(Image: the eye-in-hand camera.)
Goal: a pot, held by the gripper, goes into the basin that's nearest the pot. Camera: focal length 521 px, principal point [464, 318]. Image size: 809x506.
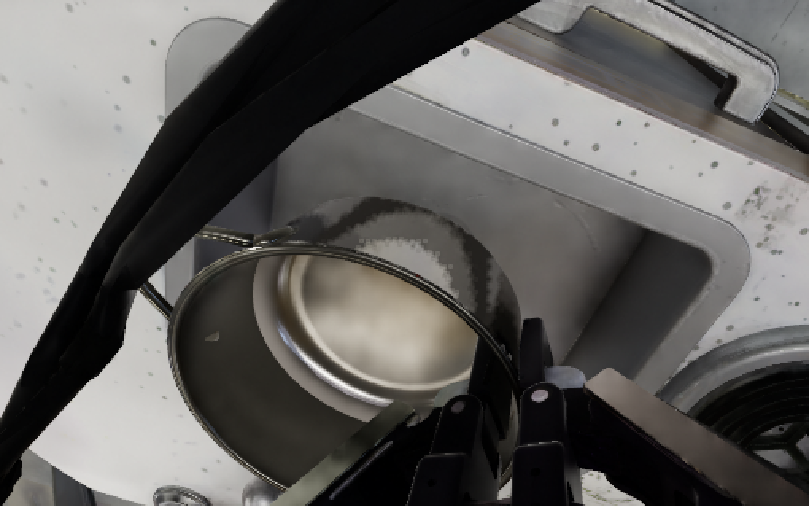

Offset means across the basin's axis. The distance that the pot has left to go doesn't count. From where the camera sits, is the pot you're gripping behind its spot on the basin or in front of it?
In front
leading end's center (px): [393, 312]
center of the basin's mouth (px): [422, 310]
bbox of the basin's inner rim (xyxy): [188, 48, 729, 473]
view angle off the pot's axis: 39°
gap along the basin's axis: 1.90 cm
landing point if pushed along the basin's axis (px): [402, 289]
